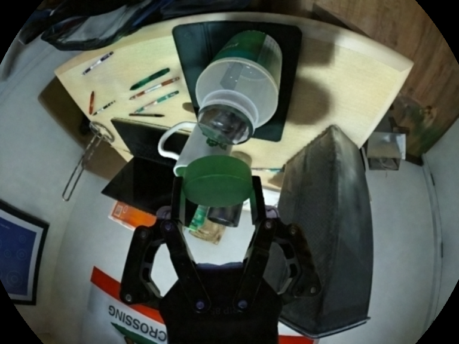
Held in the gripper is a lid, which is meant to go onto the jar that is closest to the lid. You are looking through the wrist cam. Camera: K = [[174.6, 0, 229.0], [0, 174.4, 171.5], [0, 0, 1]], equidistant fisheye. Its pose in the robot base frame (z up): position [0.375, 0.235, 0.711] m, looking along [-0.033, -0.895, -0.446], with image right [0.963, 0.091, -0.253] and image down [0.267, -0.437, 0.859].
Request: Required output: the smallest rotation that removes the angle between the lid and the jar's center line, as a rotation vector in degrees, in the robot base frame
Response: [8, -16, 0]
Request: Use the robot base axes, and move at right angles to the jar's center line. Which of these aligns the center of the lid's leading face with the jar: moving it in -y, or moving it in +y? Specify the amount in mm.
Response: +y, 31.6 mm
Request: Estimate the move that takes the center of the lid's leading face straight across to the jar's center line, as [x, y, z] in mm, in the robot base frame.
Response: [-4.8, 31.6, 0.0]
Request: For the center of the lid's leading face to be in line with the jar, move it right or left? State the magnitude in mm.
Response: left, 8.9 mm
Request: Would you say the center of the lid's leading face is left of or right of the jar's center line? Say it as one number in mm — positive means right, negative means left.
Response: 8.9
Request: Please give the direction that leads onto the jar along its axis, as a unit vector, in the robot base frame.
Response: [0.00, 0.00, -1.00]
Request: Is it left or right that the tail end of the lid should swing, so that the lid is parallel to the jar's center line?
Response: left
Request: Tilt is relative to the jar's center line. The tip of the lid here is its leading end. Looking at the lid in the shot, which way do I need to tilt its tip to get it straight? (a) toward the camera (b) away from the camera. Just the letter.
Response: a
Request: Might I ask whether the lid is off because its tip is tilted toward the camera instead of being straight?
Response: No
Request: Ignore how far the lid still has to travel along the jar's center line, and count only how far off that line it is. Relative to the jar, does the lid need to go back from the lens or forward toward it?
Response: Forward toward the lens, 30.7 mm.
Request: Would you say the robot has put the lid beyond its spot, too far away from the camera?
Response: Yes
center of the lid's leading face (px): (217, 176)
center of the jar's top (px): (223, 127)
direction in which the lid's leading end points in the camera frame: [-0.04, -0.83, 0.55]
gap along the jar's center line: 29.7 mm
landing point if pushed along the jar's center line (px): (226, 149)
